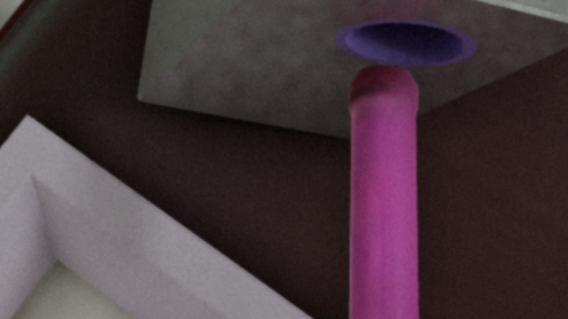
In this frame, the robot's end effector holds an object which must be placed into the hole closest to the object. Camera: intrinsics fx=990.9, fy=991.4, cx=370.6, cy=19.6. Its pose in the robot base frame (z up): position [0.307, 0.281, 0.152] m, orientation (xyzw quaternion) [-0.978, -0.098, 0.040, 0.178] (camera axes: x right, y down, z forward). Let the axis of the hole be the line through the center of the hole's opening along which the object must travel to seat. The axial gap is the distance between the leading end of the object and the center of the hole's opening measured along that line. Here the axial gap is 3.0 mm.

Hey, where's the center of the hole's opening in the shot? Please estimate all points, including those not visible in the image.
(405, 44)
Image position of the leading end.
(383, 73)
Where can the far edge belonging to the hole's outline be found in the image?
(403, 63)
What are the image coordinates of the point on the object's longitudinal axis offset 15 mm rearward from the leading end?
(383, 206)
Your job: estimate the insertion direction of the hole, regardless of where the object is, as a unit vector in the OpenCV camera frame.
[0.07, -0.93, 0.35]
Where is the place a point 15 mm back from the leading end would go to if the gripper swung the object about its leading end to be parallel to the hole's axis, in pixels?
(374, 205)
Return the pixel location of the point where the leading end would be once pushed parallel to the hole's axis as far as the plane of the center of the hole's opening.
(385, 48)
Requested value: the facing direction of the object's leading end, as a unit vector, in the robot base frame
[-0.20, 0.98, 0.00]
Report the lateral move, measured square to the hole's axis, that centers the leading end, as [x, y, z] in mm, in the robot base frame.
[2.3, 0.3, 1.9]
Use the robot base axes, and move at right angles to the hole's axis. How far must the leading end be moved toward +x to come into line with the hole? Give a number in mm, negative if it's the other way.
2.3
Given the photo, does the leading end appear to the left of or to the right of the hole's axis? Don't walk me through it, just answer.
Left
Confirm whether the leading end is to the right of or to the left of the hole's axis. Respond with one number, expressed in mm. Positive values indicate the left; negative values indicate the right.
2.2
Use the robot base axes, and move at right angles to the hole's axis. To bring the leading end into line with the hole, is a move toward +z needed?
Yes
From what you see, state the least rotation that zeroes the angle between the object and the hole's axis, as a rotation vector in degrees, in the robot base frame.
[0, 0, -4]
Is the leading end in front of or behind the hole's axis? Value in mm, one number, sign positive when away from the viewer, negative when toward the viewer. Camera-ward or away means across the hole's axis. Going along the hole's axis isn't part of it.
2.0
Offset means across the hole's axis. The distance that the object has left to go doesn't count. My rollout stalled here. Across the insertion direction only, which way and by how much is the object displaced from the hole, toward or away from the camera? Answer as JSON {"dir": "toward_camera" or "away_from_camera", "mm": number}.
{"dir": "away_from_camera", "mm": 2.0}
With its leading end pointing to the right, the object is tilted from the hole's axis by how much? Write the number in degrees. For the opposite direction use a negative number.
-4
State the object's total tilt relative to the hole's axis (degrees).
4
